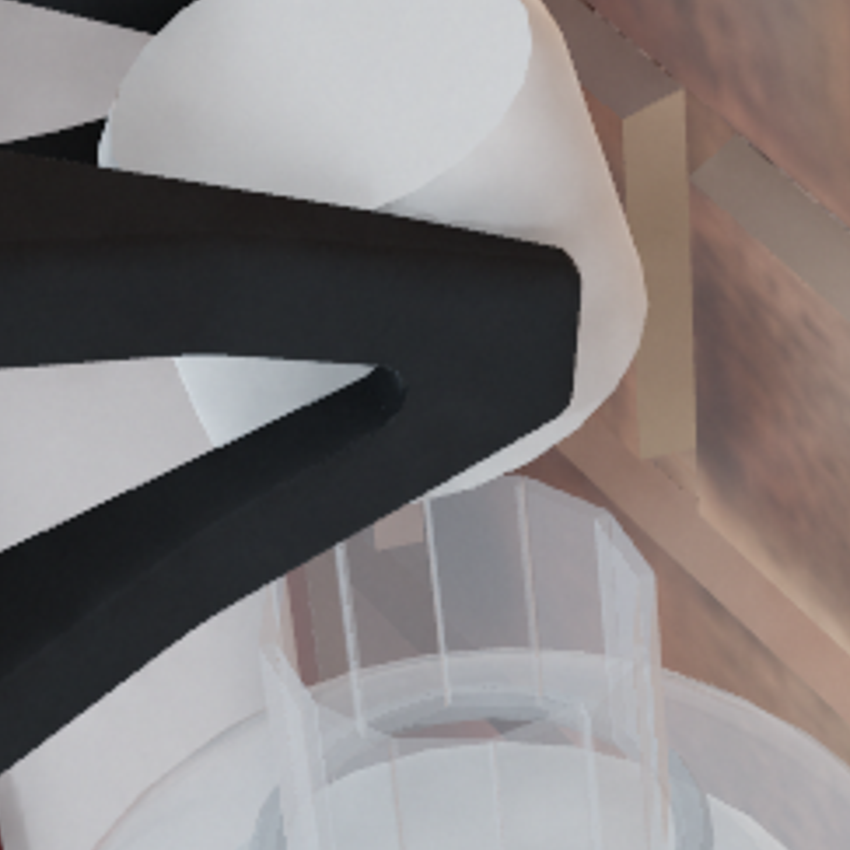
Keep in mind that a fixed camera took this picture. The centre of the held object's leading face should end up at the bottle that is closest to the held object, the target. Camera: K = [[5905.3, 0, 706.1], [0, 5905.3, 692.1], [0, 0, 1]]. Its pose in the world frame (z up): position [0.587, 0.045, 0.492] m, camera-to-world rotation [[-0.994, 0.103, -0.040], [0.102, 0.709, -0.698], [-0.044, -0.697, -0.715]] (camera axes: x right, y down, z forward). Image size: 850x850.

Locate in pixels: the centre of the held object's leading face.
[420, 342]
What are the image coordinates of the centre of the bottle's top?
[456, 609]
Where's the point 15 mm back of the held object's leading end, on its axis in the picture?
[366, 211]
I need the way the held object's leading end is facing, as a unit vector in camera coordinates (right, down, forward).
[0.25, 0.64, 0.73]
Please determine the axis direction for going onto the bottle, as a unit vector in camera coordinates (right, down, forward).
[0.04, 0.70, 0.72]
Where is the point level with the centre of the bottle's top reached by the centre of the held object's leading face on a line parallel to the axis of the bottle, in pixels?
[434, 474]
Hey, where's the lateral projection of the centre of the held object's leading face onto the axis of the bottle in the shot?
[442, 476]
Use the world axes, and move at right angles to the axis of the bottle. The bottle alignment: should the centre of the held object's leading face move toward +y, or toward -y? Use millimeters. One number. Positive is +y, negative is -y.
16
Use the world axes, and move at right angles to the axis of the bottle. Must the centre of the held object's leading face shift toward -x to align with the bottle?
Yes
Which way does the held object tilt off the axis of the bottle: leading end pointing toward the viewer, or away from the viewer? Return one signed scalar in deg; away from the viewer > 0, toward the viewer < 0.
1
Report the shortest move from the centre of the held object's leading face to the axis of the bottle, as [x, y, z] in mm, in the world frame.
[-0.7, 16.0, 0.0]
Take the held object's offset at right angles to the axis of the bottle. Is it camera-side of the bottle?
No.
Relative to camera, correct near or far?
Near
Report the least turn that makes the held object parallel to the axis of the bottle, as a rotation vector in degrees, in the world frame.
[1, -12, 0]
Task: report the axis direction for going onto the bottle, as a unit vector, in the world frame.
[0.00, 0.00, -1.00]
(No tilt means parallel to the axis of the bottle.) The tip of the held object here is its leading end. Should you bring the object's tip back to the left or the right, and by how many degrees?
The left, 12°
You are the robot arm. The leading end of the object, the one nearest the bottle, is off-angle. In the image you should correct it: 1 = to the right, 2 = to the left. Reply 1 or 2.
2
